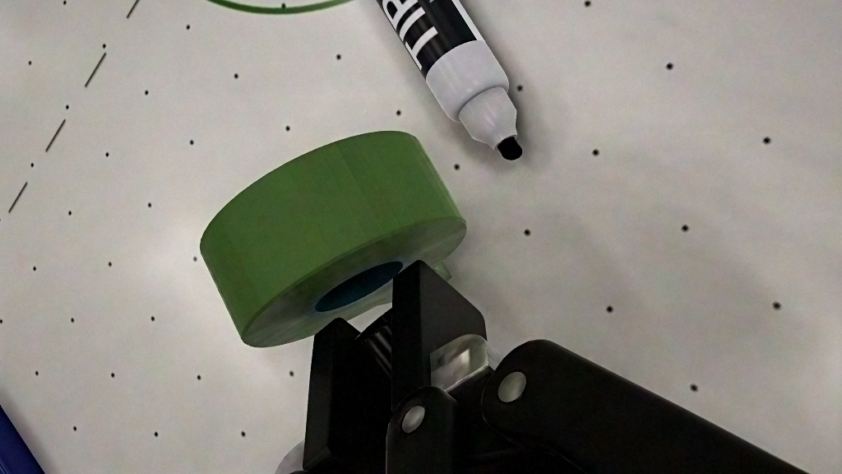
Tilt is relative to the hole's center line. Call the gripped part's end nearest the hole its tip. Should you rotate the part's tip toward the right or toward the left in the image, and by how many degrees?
Toward the right, 10.9°
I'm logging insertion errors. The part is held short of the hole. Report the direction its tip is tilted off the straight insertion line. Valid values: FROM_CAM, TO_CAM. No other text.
TO_CAM
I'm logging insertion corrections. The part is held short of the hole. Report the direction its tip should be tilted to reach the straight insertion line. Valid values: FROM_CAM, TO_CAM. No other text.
FROM_CAM
